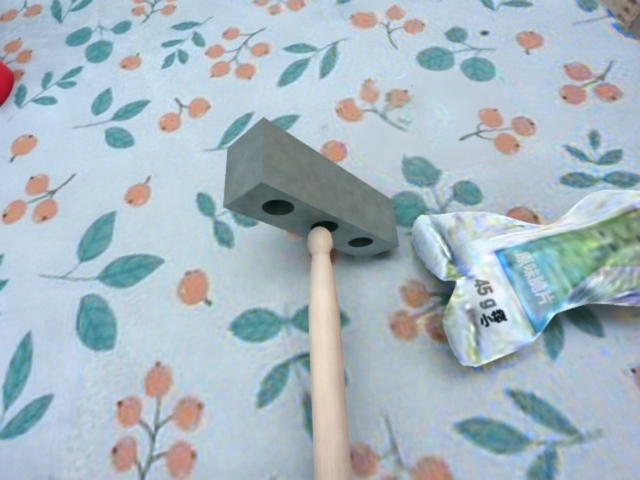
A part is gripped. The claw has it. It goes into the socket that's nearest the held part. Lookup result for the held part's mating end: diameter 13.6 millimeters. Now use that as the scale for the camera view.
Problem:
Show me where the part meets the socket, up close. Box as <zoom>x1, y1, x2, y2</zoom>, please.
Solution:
<zoom>250, 170, 380, 300</zoom>
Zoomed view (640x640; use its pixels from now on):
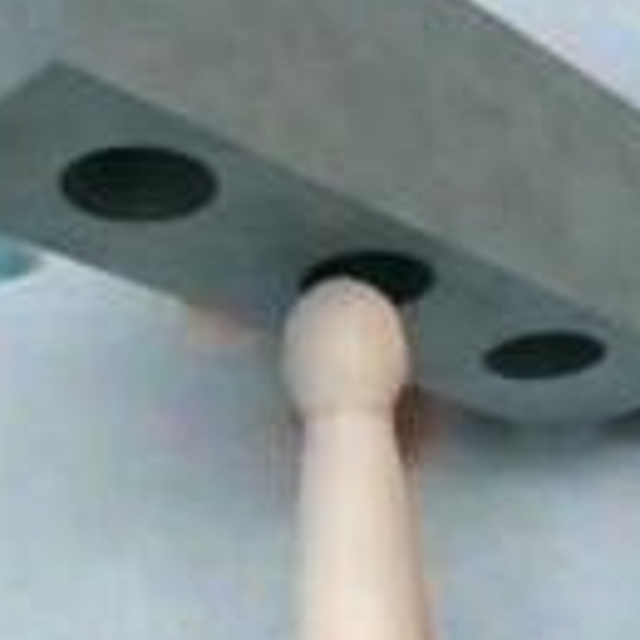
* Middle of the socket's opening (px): x=366, y=282
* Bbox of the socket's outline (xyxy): [297, 250, 435, 311]
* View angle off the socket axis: 65 degrees
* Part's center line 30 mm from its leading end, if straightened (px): x=354, y=542
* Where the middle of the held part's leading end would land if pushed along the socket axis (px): x=339, y=259
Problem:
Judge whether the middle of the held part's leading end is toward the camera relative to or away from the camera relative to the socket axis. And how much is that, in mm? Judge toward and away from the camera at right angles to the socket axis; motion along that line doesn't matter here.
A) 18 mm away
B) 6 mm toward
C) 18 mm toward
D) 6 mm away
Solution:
B
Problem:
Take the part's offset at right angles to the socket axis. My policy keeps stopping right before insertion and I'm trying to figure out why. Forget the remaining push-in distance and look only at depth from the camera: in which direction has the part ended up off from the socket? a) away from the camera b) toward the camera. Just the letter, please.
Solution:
b
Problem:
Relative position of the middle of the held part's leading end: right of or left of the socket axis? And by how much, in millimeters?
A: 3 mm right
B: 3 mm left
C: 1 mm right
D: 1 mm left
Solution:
B
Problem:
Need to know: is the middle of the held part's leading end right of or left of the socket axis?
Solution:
Left
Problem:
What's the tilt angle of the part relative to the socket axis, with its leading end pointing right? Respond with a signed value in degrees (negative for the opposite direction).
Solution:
0
